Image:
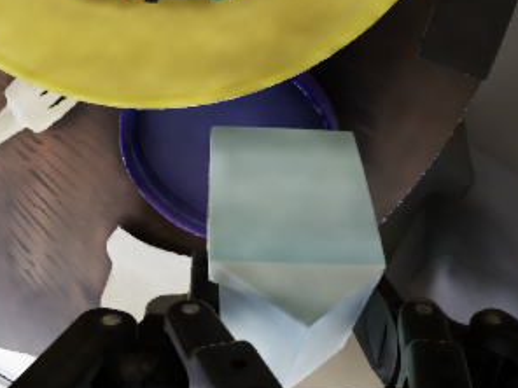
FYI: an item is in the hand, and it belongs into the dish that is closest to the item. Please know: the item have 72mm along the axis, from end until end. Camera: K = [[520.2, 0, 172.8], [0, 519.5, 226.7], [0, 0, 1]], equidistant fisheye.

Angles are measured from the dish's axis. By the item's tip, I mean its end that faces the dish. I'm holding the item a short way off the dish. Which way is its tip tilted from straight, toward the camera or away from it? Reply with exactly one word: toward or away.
toward
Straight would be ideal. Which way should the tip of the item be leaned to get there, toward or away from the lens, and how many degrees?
Away from the lens, 6°
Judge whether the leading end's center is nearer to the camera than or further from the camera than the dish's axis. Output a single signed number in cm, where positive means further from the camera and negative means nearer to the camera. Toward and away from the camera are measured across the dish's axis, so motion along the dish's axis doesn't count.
-1.12
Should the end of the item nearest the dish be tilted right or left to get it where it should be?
right
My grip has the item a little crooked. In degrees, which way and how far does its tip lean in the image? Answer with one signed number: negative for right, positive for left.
18°
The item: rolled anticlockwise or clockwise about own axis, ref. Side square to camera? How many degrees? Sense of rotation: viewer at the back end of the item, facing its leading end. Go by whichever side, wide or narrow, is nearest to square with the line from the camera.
Clockwise, 10°
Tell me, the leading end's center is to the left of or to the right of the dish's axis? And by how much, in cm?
Right, 2.14 cm
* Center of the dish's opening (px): (222, 157)
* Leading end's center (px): (274, 179)
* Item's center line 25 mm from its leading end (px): (278, 233)
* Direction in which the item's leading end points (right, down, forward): [0.07, -0.78, 0.62]
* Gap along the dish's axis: 1.42 cm
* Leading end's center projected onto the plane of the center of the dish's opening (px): (281, 158)
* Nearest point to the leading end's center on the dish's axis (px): (212, 177)
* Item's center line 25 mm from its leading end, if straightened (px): (259, 222)
